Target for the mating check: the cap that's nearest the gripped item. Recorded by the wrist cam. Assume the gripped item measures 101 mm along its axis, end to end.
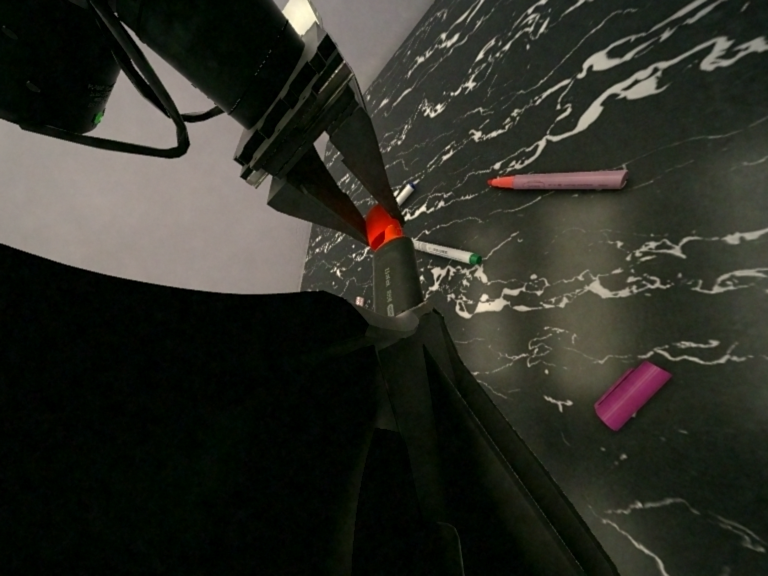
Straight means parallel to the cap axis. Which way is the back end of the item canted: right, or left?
It's canted left.

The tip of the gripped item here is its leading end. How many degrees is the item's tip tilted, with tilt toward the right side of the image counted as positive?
6°

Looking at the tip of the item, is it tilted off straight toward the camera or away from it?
Away

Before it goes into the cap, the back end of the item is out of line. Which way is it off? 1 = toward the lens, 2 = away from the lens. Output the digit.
1

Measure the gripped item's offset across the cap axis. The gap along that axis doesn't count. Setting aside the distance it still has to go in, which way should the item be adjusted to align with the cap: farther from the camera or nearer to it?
Farther

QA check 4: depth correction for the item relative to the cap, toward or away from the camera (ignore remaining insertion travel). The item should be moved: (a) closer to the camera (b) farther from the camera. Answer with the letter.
b

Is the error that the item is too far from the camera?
No

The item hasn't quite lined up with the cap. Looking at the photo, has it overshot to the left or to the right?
It has overshot to the right.

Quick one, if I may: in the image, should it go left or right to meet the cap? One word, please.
left

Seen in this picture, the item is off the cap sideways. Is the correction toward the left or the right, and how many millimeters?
Toward the left, 5.7 mm
